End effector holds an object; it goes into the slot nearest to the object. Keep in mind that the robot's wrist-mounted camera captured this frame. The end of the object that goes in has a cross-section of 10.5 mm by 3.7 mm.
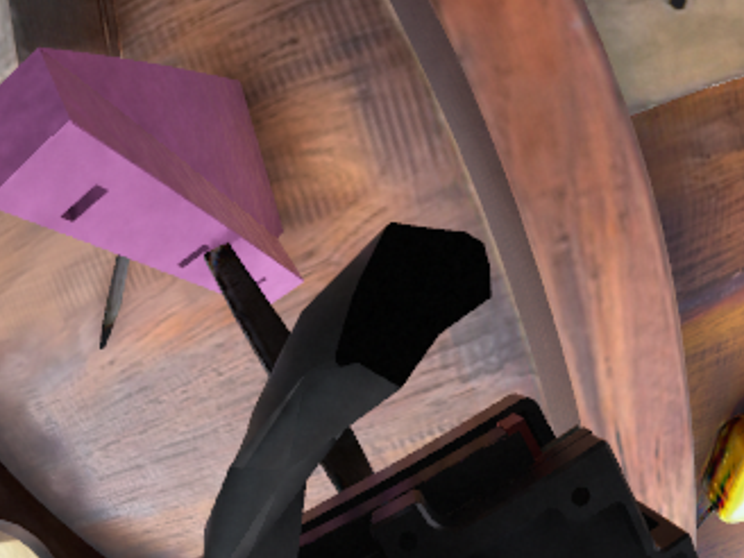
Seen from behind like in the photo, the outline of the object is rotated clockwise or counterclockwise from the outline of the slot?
clockwise
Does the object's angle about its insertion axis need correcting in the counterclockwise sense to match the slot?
Yes.
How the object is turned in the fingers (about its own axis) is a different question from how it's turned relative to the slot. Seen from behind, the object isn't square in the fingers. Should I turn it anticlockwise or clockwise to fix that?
anticlockwise
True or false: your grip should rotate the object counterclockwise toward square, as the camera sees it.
True
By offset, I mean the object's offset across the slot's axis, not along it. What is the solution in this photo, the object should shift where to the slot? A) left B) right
A
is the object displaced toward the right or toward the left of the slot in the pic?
toward the right
